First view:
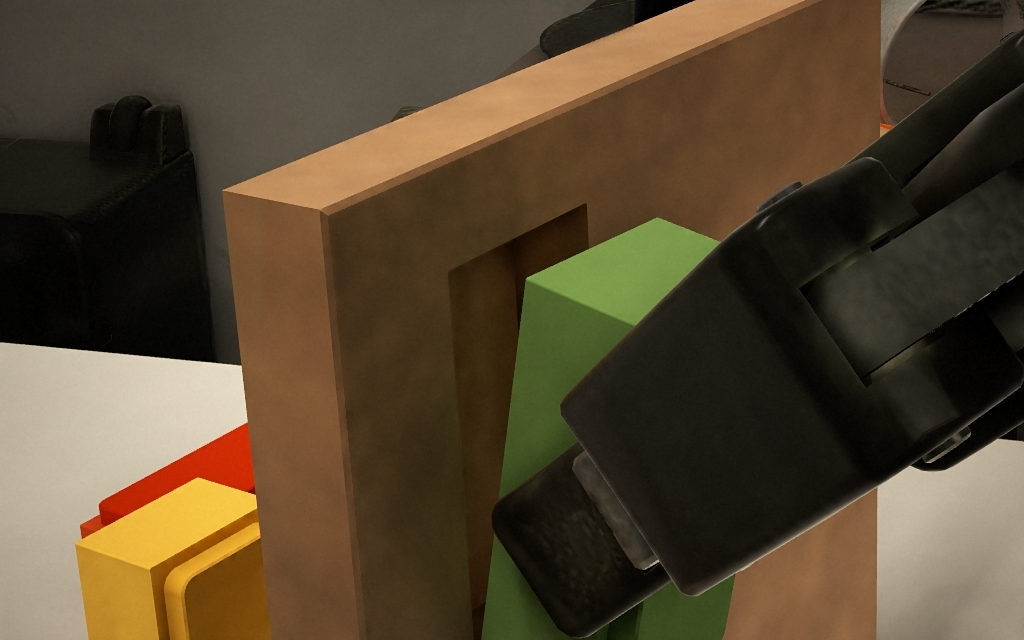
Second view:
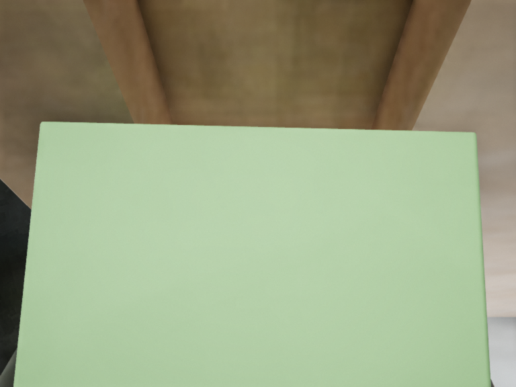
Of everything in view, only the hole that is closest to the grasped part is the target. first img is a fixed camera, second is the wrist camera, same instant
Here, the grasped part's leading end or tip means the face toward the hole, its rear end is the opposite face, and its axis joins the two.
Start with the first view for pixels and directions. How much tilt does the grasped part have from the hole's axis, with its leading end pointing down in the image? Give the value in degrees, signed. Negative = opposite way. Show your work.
Leading end at (566, 446)
10 mm back along its center line: (623, 472)
If it were straight, that would be at (624, 461)
The difference has a component of 11.4 px down in the image
At about 7.07 px/mm, that's 11.4 / 7.07 = 1.6 mm
Its rear end leans asin(1.6 / 10) = 9° that way, so its leading end points up in the image
Final answer: -9

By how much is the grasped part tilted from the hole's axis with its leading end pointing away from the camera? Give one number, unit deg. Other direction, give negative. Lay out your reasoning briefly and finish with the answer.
Leading end at (566, 446)
10 mm back along its center line: (623, 472)
If it were straight, that would be at (624, 461)
The difference has a component of 3.0 px farther from the camera
At about 3.67 px/mm, that's 3.0 / 3.67 = 0.8 mm
Its rear end leans asin(0.8 / 10) = 5° that way, so its leading end points closer to the camera
Final answer: -5

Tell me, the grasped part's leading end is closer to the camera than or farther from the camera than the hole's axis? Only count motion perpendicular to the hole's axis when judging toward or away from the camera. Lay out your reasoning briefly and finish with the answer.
The first view: leading end at (566, 446), hole at (532, 443)
The second view: leading end at (254, 208), hole at (273, 158)
Let g be the gap along the axis, d the offset away from the first view's camera, and s the offset downward in the first view
s ≈ -0.9 mm
In the first view it looks 4.9 mm out along the axis: 0.83 g + 0.56 d = 4.9
In the second view it looks -2.2 mm across the axis (right is positive): 0.86 d - 0.51 s = -2.2
Solving: g = 8.0 mm, d = -3.1 mm
Final answer: closer

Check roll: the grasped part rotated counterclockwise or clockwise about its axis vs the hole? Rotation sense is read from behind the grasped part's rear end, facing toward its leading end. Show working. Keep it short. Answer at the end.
Across its leading end, its midline runs from (541, 629) to (594, 245)
Matched to the hole, that would run from (545, 626) to (589, 248)
So it's rolled about 2° clockwise
Final answer: clockwise
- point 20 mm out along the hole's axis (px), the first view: (645, 473)
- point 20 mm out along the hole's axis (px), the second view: (272, 309)
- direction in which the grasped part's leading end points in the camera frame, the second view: [0.02, -0.98, 0.21]
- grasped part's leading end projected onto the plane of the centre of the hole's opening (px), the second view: (255, 150)
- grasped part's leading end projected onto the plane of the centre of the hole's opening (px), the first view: (522, 434)
